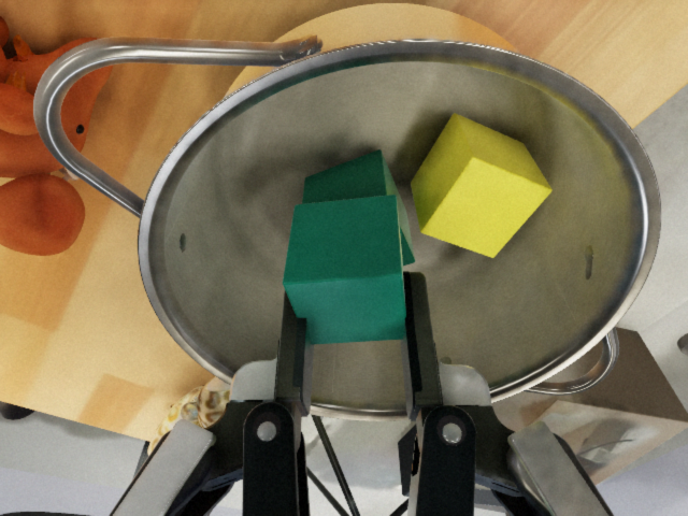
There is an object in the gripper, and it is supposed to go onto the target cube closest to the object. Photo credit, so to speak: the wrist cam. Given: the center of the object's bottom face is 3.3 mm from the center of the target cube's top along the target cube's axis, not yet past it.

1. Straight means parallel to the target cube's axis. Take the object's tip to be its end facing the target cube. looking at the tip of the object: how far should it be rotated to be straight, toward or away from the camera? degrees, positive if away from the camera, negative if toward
+6.1°

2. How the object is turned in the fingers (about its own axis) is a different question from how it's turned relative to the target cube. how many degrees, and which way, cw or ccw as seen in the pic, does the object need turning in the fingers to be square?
7.3° cw

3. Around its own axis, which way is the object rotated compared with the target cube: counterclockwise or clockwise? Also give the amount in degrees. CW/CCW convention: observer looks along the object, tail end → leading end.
14.0 degrees clockwise

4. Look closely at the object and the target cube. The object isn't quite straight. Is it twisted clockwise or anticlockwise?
clockwise

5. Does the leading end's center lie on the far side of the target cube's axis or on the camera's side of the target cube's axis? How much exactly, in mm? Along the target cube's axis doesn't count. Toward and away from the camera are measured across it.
7 mm to the camera's side

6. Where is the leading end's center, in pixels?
(351, 234)

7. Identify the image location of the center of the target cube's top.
(359, 245)

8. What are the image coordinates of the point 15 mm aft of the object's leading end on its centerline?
(350, 272)

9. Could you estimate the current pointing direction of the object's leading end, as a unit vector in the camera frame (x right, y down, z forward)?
[0.03, -0.75, 0.67]

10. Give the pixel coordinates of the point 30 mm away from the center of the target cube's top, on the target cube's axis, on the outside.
(361, 316)

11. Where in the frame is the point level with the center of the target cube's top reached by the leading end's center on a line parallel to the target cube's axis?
(351, 228)

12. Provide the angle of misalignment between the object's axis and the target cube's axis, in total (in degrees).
6.5
